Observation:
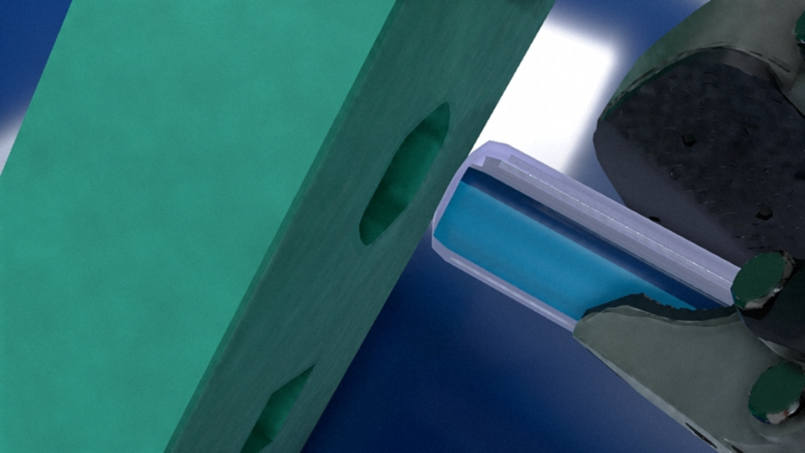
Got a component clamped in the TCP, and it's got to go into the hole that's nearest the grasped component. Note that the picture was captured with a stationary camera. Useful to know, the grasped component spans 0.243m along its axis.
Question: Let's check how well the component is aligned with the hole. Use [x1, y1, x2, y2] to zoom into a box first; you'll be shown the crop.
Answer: [250, 20, 630, 400]
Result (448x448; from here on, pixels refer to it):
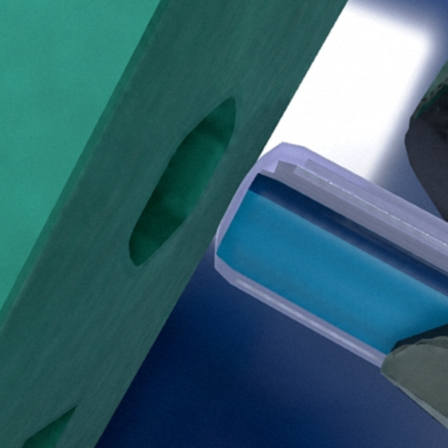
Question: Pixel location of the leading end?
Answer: (236, 199)
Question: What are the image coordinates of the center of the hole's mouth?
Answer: (184, 183)
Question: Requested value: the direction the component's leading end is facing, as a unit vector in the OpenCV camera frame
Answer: [-0.86, -0.48, 0.15]
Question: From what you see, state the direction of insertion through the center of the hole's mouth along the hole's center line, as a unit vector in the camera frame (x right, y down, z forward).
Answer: [-0.83, -0.53, 0.20]
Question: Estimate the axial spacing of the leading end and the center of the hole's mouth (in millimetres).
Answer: 7.2
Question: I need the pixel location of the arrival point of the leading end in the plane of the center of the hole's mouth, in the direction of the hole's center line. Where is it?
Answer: (196, 174)
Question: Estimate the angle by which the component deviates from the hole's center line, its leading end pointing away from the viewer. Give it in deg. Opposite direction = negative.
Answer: -3
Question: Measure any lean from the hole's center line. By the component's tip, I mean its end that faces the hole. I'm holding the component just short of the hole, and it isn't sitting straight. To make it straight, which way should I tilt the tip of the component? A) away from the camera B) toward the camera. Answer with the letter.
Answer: A
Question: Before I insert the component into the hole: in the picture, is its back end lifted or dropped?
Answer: Lifted
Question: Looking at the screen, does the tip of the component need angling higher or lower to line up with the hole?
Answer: Higher
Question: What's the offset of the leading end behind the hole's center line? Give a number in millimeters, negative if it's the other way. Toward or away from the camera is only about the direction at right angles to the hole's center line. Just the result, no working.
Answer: 3.8
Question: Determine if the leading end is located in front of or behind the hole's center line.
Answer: behind
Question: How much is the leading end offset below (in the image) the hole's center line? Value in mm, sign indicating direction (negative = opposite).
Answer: -2.0
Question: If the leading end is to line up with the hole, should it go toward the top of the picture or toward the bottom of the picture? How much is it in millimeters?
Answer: 2.0 mm down
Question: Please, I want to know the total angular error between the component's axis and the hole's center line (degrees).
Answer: 4
